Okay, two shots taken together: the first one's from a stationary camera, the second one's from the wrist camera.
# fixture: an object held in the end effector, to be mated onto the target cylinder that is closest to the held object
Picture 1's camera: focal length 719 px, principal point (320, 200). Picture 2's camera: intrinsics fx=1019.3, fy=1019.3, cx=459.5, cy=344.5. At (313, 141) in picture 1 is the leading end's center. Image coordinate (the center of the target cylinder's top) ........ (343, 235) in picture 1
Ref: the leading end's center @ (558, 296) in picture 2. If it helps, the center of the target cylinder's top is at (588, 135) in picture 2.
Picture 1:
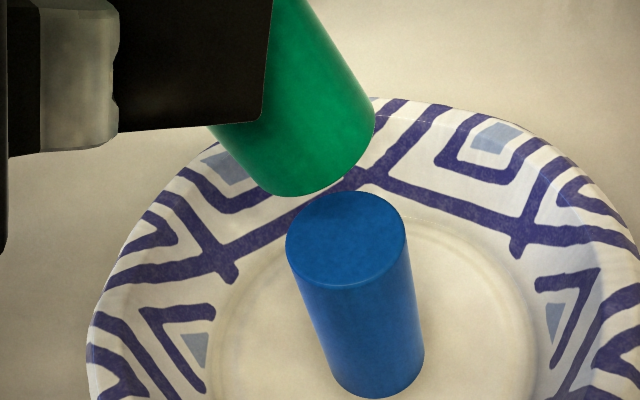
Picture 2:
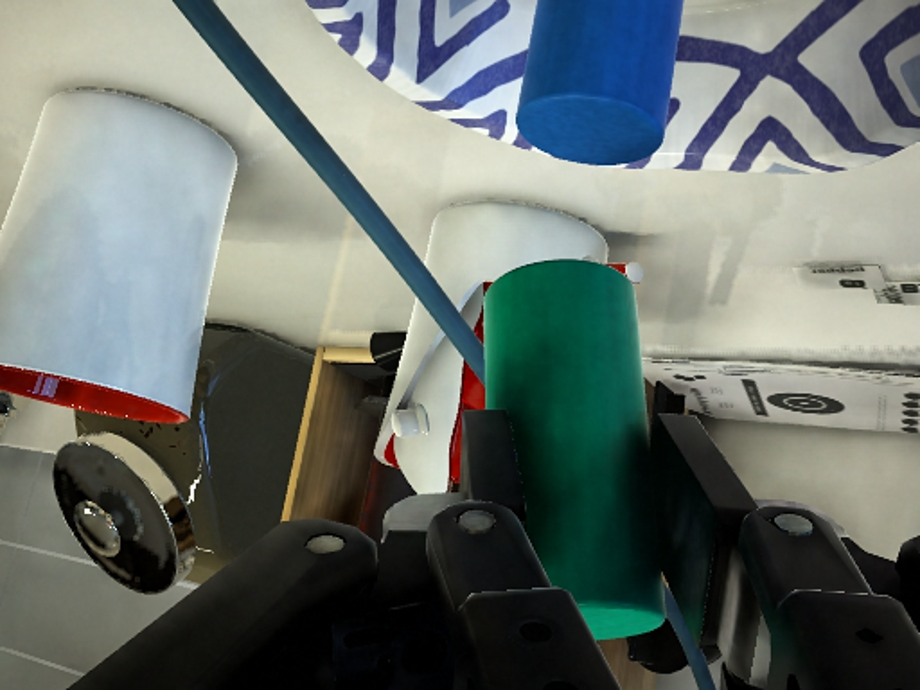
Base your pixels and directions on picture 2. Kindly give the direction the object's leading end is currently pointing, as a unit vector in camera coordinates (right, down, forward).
[-0.01, -0.90, 0.45]

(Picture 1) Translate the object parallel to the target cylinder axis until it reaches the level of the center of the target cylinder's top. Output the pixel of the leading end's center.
(339, 240)

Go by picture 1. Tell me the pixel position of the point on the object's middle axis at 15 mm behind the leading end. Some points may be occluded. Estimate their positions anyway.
(276, 92)

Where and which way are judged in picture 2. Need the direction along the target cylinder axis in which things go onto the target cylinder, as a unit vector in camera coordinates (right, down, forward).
[0.18, -0.96, 0.23]

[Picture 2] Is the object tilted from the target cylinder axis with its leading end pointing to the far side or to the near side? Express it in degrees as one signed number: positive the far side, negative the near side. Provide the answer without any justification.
13

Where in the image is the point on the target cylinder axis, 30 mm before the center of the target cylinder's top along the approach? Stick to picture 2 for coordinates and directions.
(563, 279)

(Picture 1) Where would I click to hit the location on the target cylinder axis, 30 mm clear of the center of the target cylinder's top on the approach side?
(321, 148)

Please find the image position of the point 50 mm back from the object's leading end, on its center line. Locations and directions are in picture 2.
(573, 560)

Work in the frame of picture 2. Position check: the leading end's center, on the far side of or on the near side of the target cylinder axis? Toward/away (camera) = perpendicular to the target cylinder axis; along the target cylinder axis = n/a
Near side

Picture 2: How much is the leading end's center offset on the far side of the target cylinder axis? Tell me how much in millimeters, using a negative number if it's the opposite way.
-1.8

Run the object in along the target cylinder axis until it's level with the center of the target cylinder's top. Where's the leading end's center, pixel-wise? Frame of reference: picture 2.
(586, 130)

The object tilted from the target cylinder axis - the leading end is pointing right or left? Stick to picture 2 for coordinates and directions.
Left

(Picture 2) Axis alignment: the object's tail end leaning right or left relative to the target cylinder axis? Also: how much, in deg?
Right, 11 degrees

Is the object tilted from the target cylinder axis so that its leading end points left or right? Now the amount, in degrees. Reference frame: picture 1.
Right, 17 degrees

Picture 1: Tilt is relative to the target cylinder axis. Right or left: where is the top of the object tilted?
left

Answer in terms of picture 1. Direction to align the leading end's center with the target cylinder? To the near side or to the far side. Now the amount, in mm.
Far side, 1.4 mm

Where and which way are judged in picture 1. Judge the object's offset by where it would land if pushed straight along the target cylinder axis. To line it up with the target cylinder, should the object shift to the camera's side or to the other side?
the other side
